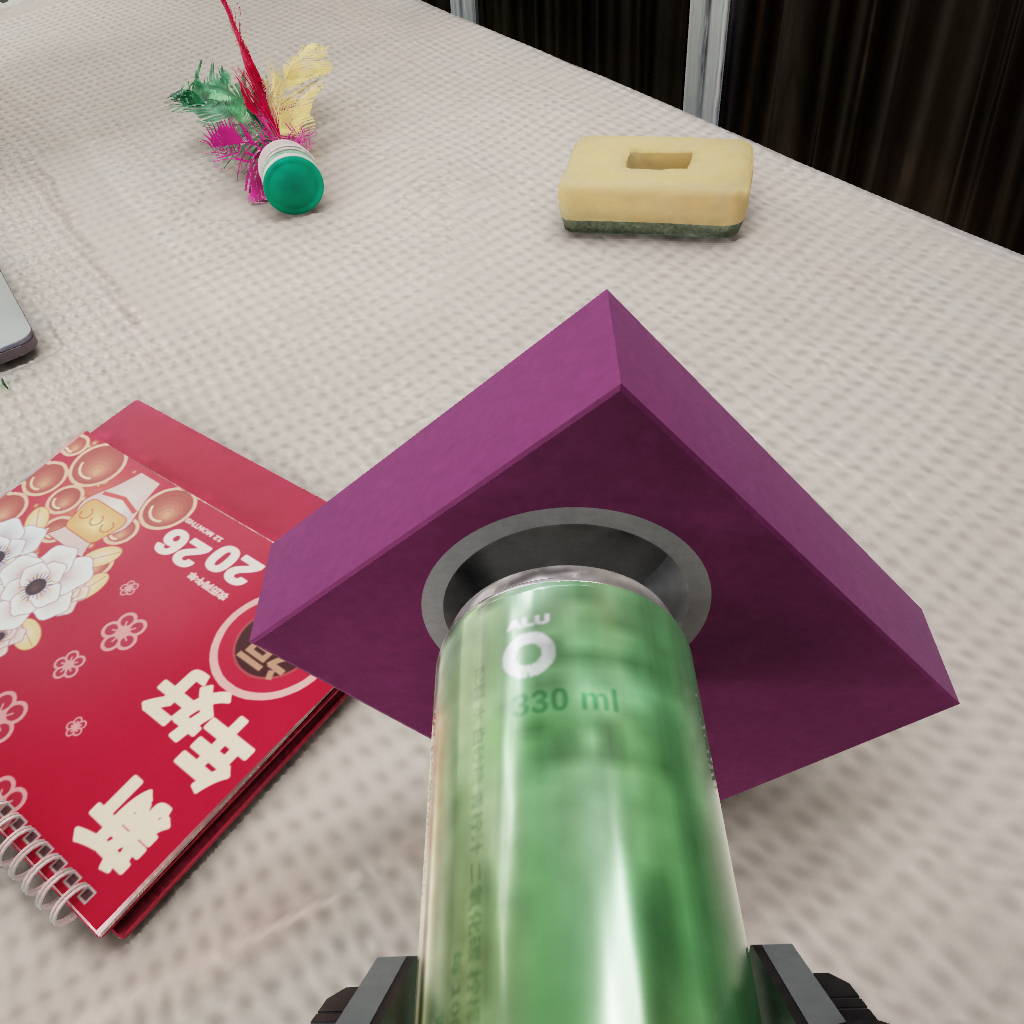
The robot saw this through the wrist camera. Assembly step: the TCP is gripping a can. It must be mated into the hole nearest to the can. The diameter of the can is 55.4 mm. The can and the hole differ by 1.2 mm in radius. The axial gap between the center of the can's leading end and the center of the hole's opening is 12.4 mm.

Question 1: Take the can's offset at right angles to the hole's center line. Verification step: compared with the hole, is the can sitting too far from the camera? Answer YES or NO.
NO
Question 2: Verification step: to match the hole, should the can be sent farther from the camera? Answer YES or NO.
YES
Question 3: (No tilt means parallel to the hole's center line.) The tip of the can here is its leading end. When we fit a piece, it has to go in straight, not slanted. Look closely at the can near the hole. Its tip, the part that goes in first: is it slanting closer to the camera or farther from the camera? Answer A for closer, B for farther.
B
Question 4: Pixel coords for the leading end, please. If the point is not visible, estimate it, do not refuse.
(561, 642)
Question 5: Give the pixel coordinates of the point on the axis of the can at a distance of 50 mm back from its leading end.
(574, 851)
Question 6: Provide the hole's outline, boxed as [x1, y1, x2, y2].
[443, 524, 689, 680]
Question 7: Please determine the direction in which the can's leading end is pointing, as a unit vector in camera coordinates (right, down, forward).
[-0.01, -0.67, 0.74]
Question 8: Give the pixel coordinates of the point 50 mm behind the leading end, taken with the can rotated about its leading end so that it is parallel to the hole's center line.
(574, 858)
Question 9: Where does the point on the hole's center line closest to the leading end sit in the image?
(568, 652)
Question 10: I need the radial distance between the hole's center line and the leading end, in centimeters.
0.41 cm
